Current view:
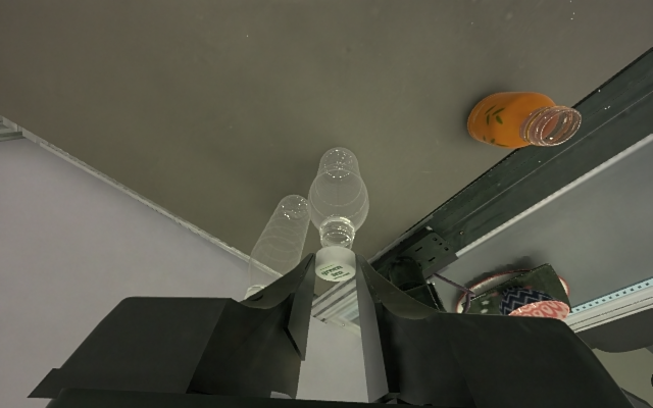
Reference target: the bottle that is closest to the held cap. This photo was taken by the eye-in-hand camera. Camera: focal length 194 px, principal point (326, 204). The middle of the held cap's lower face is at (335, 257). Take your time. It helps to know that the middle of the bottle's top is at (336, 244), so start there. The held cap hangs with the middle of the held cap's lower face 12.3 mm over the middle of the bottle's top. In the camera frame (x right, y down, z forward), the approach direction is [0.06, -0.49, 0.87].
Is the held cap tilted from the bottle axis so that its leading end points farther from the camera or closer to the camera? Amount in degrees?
14.7° closer
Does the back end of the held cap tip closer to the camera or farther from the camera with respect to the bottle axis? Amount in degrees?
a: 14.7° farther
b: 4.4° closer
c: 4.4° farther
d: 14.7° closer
a
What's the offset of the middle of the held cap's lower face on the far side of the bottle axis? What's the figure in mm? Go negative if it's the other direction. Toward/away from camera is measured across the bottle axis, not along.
2.2
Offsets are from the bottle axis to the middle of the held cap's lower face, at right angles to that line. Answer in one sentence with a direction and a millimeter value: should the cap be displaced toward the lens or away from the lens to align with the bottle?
It should be displaced 2.2 mm toward the lens.
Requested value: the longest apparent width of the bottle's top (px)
30
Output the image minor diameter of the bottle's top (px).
23
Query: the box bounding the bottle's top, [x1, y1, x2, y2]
[321, 232, 352, 255]
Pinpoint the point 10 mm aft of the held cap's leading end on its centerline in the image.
(335, 269)
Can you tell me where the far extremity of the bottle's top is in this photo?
(336, 255)
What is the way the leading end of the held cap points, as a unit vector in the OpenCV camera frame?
[0.05, -0.69, 0.72]
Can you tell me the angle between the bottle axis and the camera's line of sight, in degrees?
40.9
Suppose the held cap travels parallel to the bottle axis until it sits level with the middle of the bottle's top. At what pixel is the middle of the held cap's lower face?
(335, 246)
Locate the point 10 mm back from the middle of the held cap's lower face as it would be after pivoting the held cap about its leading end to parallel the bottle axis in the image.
(335, 267)
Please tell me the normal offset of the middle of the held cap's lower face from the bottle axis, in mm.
2.4
